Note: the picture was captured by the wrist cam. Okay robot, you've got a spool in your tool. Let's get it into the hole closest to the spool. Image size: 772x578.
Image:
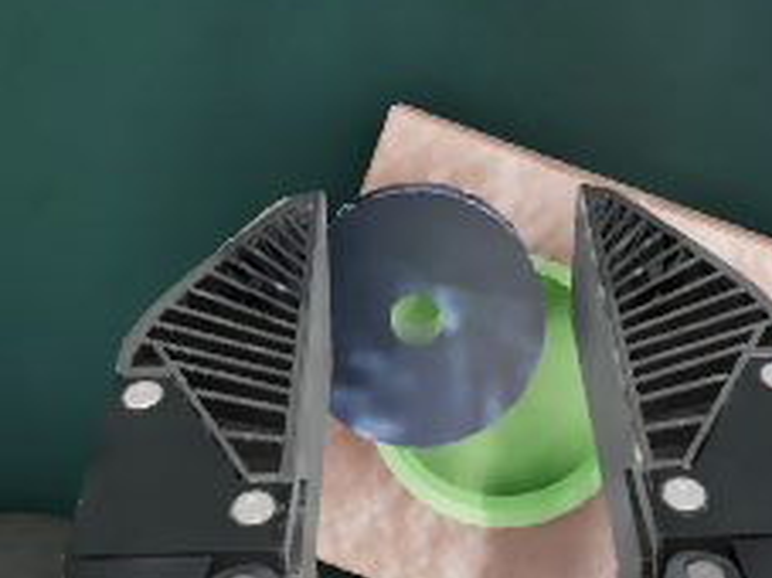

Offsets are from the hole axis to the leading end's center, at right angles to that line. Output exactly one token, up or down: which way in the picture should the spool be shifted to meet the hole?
down
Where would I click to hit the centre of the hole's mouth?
(501, 389)
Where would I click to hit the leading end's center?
(419, 301)
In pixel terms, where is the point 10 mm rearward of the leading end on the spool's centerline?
(417, 313)
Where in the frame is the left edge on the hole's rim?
(379, 388)
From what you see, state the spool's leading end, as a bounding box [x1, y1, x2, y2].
[299, 180, 540, 420]
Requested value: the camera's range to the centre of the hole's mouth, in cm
23.1 cm
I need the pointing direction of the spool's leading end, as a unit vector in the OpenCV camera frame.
[0.02, -0.02, 1.00]
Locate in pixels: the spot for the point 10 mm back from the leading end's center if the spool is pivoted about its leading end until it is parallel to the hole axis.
(416, 311)
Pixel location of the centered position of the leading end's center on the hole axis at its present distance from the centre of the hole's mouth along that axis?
(502, 406)
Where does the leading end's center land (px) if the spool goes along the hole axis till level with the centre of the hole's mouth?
(422, 289)
